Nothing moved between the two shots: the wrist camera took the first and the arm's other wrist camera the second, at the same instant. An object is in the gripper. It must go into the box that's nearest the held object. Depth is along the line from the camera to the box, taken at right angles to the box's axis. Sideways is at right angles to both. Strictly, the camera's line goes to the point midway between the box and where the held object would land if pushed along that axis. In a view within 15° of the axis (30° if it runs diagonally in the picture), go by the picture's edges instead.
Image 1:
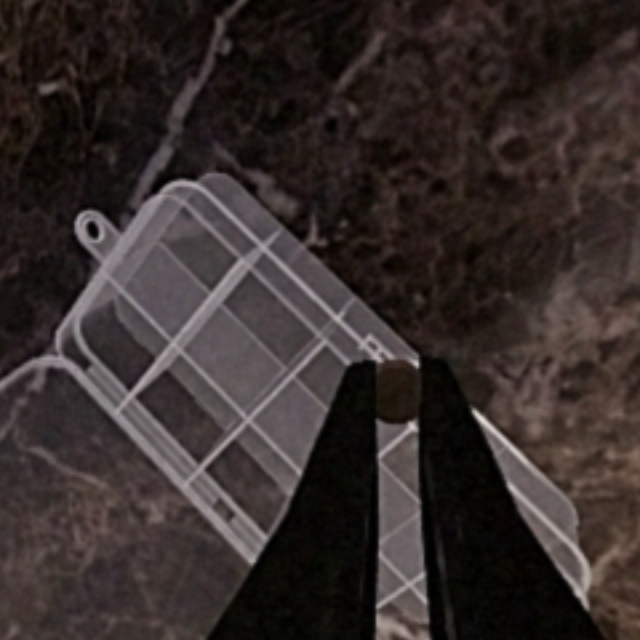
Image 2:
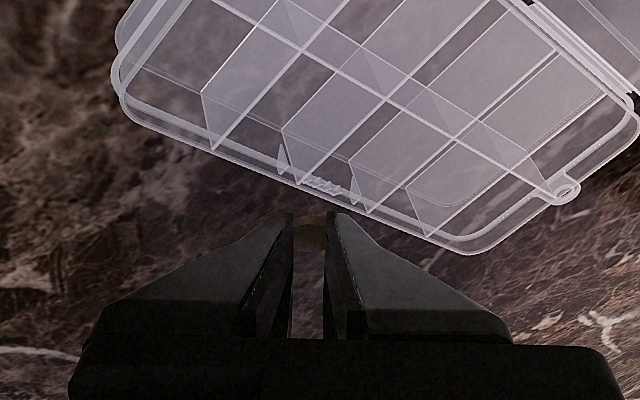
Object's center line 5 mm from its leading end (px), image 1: [396, 398]
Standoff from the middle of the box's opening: 3.3 mm
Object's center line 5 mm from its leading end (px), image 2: [310, 241]
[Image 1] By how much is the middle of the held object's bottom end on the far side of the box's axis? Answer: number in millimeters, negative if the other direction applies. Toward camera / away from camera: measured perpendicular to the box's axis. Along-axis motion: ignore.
-20.8
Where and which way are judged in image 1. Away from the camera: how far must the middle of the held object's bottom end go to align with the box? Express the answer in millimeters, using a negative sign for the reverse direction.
20.8
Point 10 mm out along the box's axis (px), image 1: [307, 458]
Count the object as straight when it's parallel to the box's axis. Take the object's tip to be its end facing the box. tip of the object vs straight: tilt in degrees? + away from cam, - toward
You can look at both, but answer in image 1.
+8°
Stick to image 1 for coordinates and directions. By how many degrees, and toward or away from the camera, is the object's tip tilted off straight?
8 degrees, away from the camera.
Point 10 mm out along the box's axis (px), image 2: [388, 192]
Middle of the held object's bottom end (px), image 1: [396, 382]
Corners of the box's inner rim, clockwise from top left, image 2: [299, 185], [385, 101], [451, 139], [367, 212]
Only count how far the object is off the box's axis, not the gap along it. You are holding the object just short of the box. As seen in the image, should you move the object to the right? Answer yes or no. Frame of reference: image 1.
No
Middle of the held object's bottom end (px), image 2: [310, 224]
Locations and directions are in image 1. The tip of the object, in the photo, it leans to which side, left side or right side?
left
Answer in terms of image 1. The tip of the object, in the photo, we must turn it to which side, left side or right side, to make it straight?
right
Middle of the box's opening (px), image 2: [375, 162]
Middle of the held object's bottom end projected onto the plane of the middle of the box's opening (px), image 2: [307, 214]
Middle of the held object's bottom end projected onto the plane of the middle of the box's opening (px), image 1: [400, 371]
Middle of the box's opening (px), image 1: [326, 423]
